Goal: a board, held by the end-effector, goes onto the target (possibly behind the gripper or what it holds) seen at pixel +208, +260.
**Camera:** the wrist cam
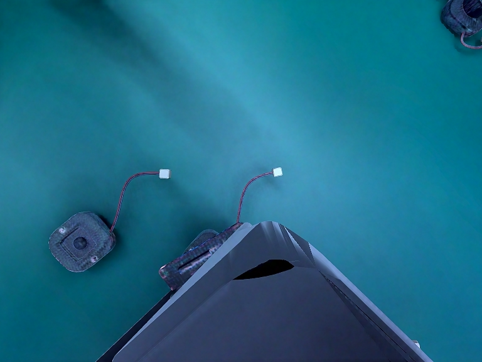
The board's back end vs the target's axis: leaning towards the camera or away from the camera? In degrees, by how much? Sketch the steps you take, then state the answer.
If it were straight, the board would be seen about 24° from end-on
It's seen about 35° from end-on
Its back end leans 35 - 24 = 11° away from the camera, so its leading end points towards the camera
So: 11 deg away
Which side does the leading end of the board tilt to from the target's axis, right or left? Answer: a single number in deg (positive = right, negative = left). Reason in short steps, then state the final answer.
Leading end at [226, 281]
10 mm back along its center line: [224, 299]
If it were straight, that would be at [226, 294]
The difference has a component of 1.8 px left
At about 2.82 px/mm, that's 1.8 / 2.82 = 0.6 mm
Its back end leans asin(0.6 / 10) = 3° that way, so its leading end points right
So: 3
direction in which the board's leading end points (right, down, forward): [-0.01, -0.22, 0.98]
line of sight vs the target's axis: 19 deg
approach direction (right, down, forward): [-0.08, -0.02, 1.00]
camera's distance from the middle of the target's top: 13.1 cm
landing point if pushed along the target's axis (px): [224, 258]
